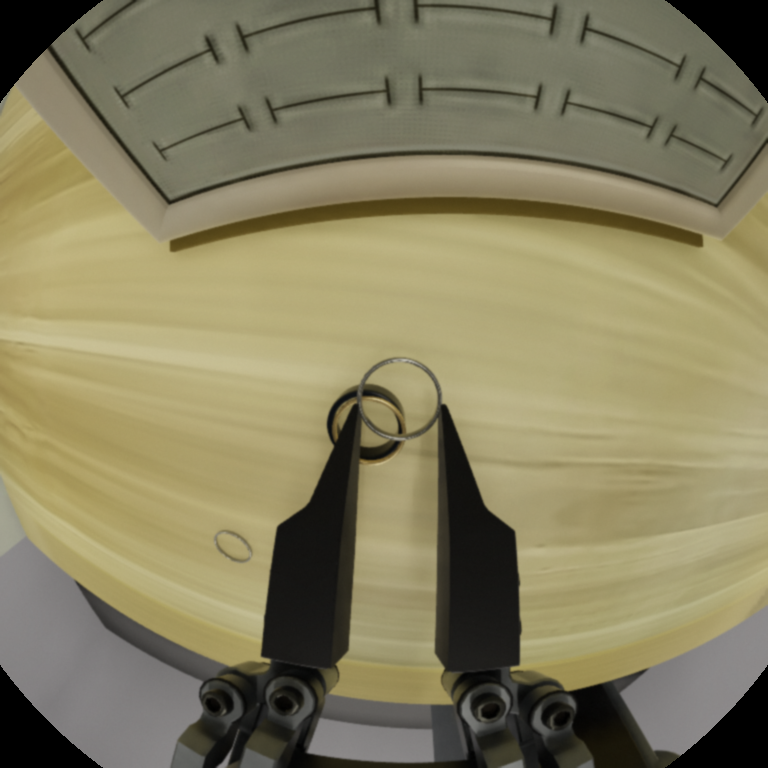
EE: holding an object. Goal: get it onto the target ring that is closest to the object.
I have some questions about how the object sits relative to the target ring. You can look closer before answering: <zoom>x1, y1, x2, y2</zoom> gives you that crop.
<zoom>300, 300, 570, 570</zoom>
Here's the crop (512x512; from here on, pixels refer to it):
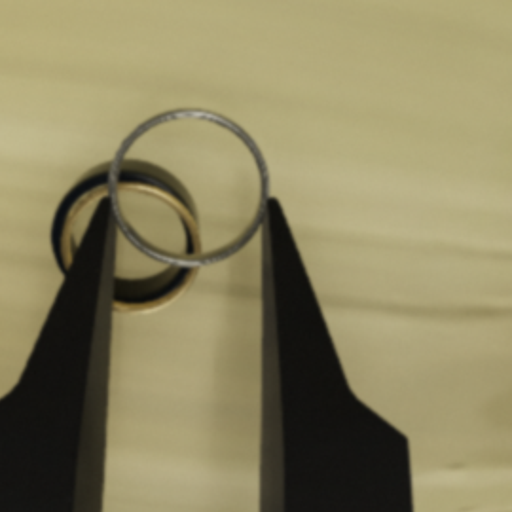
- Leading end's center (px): (188, 186)
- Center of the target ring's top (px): (130, 252)
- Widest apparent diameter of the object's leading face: 158 px
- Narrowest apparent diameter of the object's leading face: 153 px
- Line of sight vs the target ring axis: 25 degrees
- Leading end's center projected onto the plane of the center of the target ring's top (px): (190, 171)
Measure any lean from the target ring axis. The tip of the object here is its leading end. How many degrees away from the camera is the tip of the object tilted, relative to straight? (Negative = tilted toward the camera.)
3°
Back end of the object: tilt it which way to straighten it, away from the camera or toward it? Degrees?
Away from the camera, 3°
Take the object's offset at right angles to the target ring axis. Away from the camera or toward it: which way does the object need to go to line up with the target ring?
away
